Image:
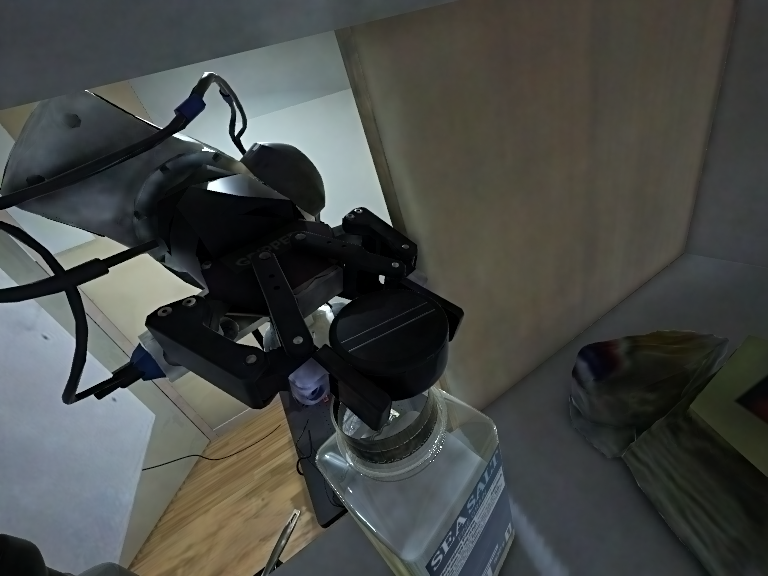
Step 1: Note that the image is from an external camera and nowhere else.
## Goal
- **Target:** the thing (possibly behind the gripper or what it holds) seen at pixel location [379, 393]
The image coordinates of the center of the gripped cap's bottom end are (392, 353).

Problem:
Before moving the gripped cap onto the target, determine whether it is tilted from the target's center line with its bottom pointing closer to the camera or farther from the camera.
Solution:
farther
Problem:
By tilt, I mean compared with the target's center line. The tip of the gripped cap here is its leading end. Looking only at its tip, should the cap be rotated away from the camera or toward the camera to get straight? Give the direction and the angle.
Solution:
Toward the camera, 7°
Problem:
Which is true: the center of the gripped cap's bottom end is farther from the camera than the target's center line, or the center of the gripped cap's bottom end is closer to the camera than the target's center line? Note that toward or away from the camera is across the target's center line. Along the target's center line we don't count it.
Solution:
farther
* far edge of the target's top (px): (368, 360)
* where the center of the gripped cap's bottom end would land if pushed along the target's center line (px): (395, 363)
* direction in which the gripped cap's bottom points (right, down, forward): [0.12, 0.82, 0.56]
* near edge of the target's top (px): (395, 438)
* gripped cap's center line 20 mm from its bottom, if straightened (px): (380, 322)
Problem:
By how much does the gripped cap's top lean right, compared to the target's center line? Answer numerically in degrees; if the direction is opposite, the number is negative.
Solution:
8
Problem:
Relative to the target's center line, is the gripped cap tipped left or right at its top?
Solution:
right
